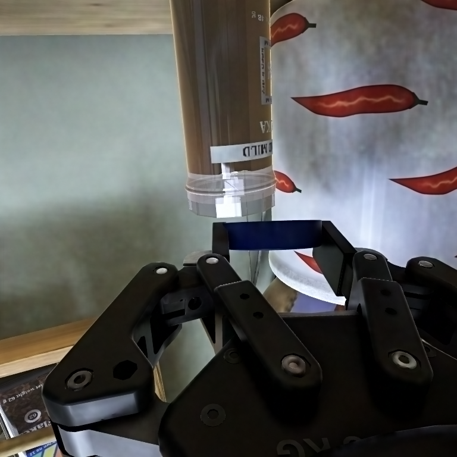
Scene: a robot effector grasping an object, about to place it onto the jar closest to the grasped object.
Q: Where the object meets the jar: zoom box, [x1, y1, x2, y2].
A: [110, 120, 390, 400]
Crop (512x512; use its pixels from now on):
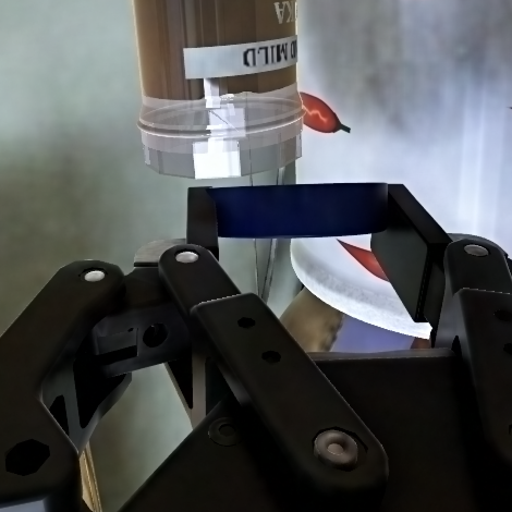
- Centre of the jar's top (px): [223, 155]
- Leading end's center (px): [293, 185]
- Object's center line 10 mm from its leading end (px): [294, 221]
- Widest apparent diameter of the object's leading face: 184 px
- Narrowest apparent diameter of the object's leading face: 4 px
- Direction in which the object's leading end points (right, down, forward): [-0.03, -1.00, 0.00]
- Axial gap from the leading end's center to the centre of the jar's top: 8.7 mm
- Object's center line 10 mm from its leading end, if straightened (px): [295, 219]
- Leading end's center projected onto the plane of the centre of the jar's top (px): [292, 155]
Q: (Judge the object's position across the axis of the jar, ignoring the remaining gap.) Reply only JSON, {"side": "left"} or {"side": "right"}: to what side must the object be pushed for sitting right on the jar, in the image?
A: {"side": "left"}
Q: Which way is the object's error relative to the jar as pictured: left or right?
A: Right
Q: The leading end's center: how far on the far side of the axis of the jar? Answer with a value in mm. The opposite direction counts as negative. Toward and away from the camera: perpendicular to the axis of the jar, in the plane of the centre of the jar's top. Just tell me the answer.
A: -5.0
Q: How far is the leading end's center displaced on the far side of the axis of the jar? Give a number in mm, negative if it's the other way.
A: -5.0
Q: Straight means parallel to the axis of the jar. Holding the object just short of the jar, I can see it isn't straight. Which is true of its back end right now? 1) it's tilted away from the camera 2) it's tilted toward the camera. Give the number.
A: 2
